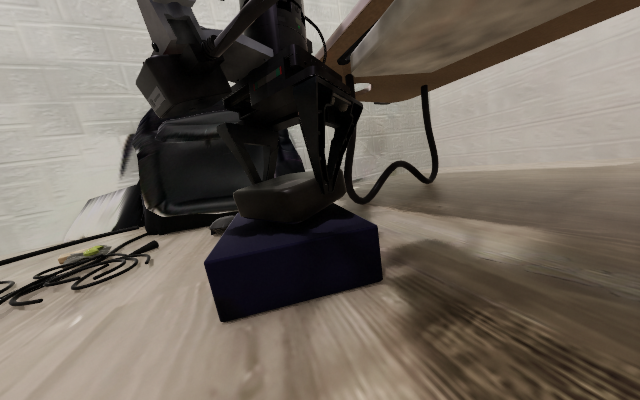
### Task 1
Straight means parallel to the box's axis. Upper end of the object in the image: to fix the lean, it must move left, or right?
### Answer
right
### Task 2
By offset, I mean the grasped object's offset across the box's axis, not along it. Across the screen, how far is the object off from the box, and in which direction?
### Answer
12.6 mm to the right
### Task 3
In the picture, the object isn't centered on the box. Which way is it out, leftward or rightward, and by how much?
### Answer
Rightward, 12.6 mm
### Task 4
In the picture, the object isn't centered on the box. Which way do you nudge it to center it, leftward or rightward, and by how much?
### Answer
Leftward, 12.6 mm
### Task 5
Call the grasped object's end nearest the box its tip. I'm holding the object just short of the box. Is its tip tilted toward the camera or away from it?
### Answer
Away from the camera.
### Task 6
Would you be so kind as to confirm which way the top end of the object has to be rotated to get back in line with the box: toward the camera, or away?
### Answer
Away
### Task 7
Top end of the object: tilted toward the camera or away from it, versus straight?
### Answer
Toward
